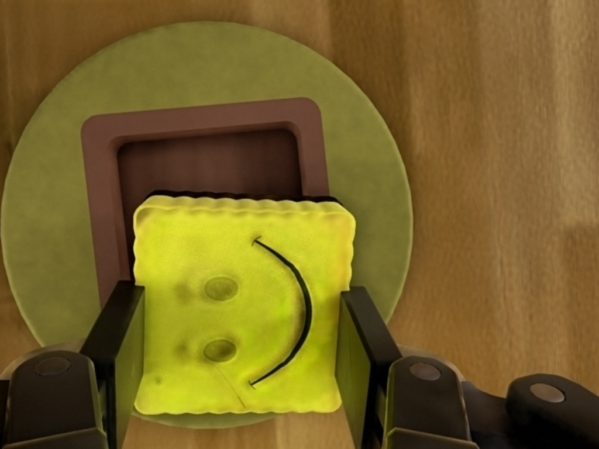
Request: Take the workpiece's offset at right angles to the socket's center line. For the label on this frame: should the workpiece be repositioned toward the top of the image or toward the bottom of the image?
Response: Top
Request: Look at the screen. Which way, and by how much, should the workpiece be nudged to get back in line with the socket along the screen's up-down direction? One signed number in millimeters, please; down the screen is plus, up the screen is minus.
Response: -16.8 mm
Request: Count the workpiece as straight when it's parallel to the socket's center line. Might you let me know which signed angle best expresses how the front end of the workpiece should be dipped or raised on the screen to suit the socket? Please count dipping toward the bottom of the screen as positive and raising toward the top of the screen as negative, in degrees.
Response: +11°
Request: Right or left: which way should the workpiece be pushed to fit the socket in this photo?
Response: It should be pushed to the left.
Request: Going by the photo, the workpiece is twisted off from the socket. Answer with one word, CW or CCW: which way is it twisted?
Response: CW
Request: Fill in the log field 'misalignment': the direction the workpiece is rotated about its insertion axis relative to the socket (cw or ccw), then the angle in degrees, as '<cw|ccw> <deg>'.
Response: cw 8
